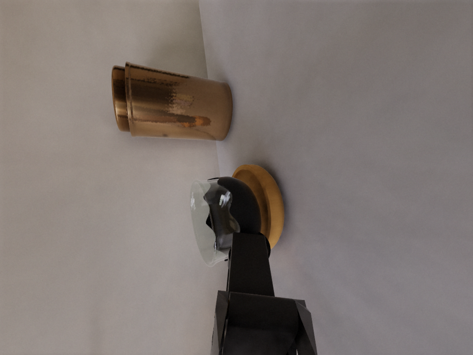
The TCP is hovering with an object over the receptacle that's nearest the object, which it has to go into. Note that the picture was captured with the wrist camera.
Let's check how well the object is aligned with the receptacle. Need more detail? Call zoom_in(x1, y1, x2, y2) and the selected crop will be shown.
zoom_in(120, 160, 310, 350)
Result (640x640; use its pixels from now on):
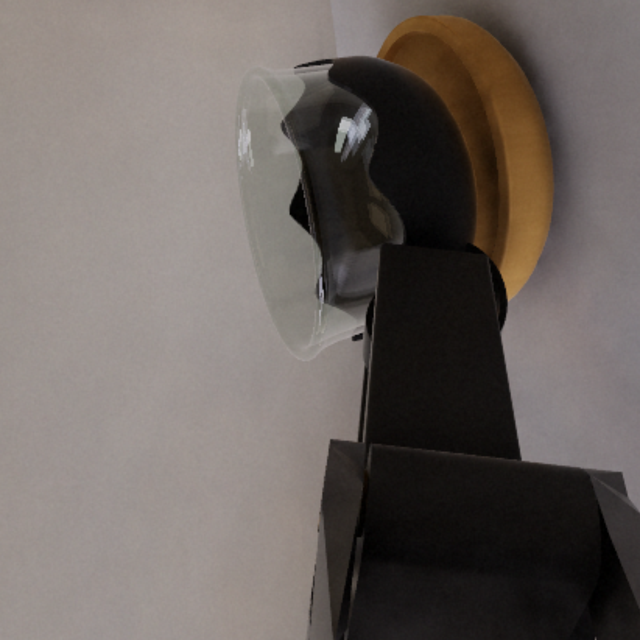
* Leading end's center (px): [426, 172]
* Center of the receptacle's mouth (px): [420, 162]
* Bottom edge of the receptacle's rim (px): [440, 301]
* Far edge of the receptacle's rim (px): [370, 170]
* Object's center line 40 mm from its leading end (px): [297, 202]
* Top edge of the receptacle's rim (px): [402, 34]
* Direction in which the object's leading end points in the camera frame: [0.89, -0.12, 0.44]
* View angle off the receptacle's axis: 63°
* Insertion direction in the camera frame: [0.90, -0.05, 0.43]
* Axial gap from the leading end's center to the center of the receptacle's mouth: 3.3 mm
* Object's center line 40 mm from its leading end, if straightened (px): [296, 191]
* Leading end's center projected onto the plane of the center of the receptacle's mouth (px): [436, 171]
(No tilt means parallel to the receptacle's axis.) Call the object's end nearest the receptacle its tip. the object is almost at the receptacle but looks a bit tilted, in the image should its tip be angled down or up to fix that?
its tip should be angled down.
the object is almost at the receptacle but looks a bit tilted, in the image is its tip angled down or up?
its tip is angled up.
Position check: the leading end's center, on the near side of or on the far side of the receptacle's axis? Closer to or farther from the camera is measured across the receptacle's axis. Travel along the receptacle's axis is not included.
Near side
